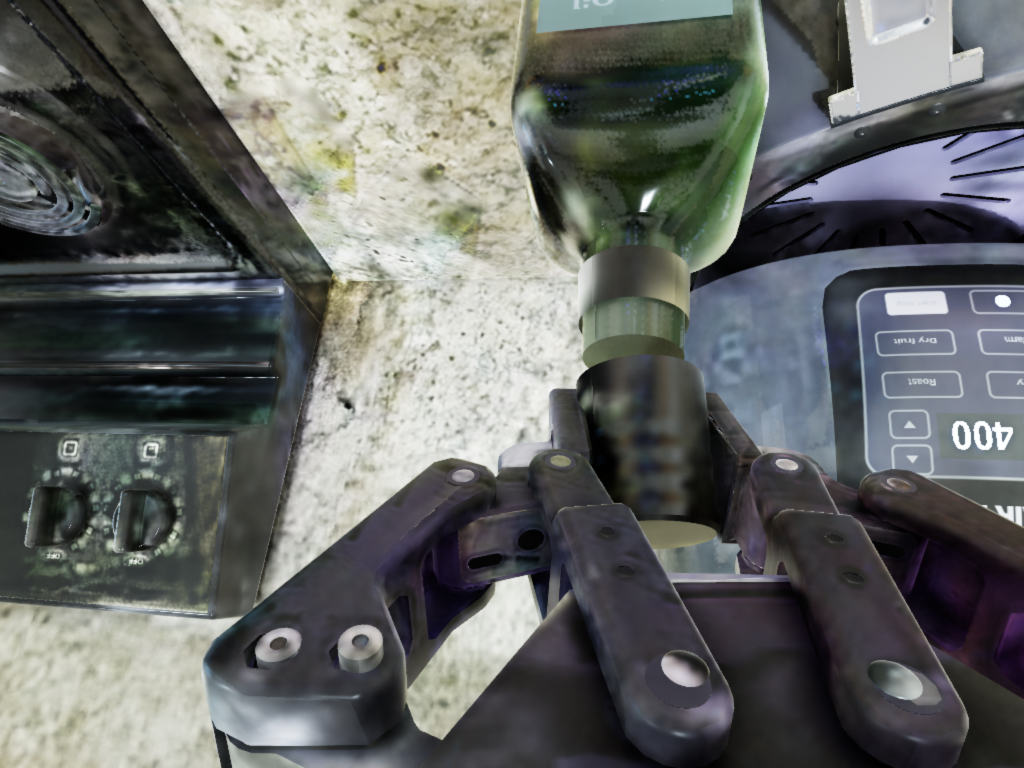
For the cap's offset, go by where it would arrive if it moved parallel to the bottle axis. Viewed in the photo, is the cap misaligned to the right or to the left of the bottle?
Right
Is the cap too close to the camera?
Yes.
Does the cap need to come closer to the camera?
No.
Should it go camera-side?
No.
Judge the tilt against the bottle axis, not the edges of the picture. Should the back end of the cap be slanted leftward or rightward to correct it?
It should be slanted leftward.
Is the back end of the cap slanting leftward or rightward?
It slants rightward.
